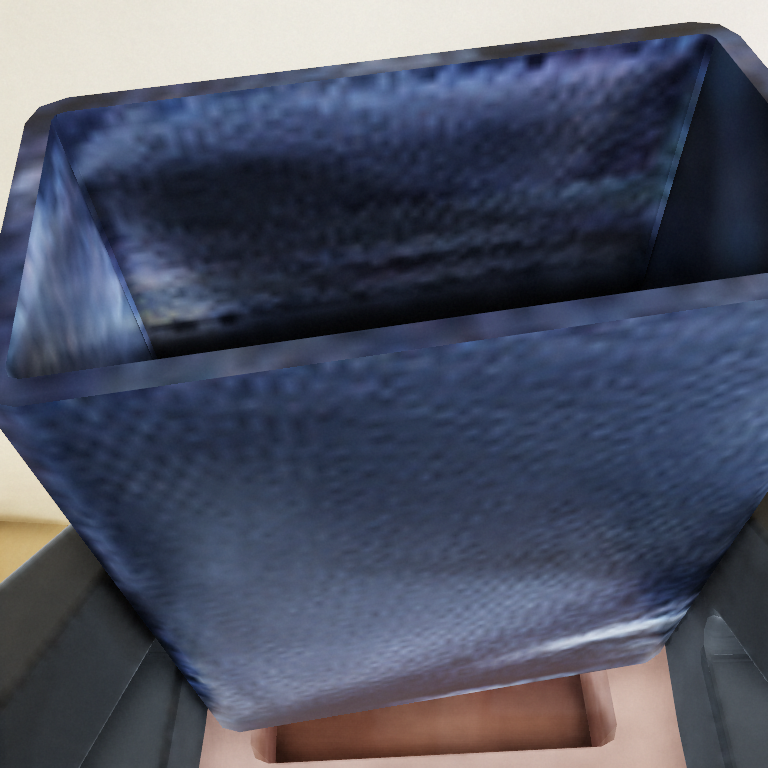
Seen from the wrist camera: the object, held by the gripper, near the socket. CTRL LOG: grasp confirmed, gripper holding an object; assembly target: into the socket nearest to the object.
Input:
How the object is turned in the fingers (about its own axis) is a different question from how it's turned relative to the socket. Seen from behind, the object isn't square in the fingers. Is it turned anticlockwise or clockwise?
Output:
anticlockwise
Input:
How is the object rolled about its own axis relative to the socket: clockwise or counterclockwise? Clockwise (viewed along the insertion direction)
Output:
counterclockwise
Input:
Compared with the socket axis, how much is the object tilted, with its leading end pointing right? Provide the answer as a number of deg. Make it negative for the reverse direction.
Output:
-1
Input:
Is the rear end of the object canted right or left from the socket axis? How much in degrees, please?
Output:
1° right
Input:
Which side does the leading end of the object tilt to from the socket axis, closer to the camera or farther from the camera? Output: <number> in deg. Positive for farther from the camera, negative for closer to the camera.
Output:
-3
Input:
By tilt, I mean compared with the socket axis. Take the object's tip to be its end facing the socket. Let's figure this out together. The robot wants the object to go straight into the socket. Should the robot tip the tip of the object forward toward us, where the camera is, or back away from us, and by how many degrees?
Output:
Back away from us, 3 degrees.
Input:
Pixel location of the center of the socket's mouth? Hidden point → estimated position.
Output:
(427, 651)
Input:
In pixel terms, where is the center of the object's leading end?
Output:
(423, 585)
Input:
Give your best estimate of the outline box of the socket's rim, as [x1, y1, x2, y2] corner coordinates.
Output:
[249, 551, 620, 764]
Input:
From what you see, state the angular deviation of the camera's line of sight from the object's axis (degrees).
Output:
24
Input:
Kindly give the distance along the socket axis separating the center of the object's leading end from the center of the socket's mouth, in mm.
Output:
22.1
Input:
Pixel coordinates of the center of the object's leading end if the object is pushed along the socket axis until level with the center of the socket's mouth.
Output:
(426, 648)
